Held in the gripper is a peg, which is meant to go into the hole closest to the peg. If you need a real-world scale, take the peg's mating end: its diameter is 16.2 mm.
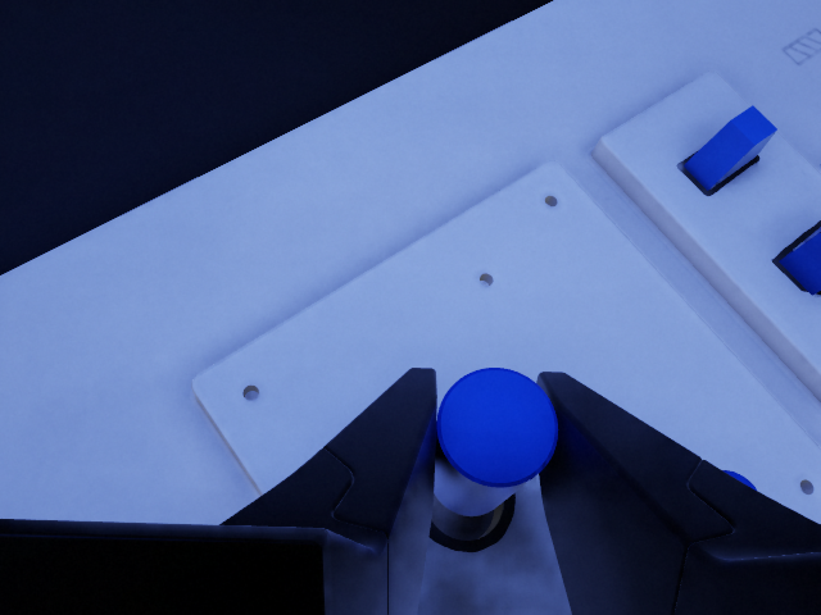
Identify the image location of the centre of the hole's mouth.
(464, 498)
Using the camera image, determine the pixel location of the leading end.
(469, 474)
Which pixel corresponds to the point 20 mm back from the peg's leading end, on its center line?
(478, 459)
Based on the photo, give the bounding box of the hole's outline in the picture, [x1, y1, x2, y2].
[425, 457, 503, 540]
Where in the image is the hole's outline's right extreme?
(504, 499)
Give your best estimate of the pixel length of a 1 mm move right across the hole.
4.6
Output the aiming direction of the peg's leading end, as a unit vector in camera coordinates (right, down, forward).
[0.01, 0.36, 0.93]
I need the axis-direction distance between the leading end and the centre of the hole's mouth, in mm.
10.2
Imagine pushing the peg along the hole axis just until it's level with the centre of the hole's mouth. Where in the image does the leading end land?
(458, 483)
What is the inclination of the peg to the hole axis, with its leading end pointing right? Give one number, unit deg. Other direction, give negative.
9
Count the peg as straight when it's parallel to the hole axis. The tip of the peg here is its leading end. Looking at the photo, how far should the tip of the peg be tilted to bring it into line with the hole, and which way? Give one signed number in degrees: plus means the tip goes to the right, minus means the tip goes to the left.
-9°
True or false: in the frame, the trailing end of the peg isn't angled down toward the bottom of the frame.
False
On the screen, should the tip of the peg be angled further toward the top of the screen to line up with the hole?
No
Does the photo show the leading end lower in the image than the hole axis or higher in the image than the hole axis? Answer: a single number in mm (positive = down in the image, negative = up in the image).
-3.1
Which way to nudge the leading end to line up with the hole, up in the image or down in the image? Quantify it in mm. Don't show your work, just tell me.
3.1 mm down
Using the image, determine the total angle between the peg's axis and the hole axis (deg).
9
